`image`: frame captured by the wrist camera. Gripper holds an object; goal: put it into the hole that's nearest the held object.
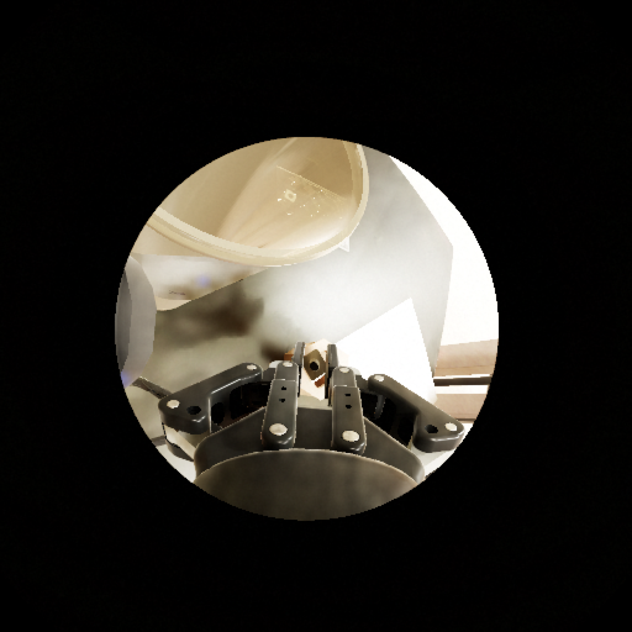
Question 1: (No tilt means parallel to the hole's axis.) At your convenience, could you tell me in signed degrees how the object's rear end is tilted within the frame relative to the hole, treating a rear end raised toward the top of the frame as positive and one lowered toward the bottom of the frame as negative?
+9.3°
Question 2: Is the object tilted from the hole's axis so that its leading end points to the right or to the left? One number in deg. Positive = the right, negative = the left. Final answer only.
3.8
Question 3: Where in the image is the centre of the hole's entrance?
[322, 369]
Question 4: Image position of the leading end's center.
[313, 368]
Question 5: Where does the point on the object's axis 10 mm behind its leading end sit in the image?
[314, 366]
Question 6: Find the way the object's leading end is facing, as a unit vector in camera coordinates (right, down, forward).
[-0.04, 0.33, 0.94]
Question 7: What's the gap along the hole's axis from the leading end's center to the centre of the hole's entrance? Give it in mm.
Unclear when looking along the axis: roughly 0 to 12 mm. A look from the side would help.
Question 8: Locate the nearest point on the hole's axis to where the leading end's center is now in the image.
[323, 369]
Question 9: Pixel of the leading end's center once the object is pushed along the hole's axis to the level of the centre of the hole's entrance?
[312, 368]
